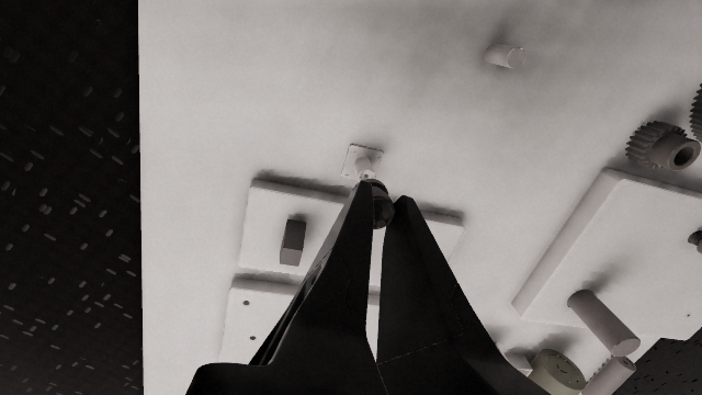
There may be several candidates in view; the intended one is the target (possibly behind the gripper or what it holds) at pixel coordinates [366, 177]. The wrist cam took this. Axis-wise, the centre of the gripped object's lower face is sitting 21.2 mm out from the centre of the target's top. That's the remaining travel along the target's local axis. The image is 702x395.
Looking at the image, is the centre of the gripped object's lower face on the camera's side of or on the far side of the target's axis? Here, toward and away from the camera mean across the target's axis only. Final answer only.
camera's side
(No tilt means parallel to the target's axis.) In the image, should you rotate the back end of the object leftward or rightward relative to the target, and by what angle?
Leftward, 2.7°
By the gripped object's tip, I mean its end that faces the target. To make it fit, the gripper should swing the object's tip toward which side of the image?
Right
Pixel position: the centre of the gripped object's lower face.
(368, 195)
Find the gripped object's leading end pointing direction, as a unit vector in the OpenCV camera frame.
[-0.14, -0.44, 0.89]
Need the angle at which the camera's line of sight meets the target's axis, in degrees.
27.0
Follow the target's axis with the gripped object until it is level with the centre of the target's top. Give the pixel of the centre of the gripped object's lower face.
(361, 172)
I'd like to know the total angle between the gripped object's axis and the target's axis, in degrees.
3.3
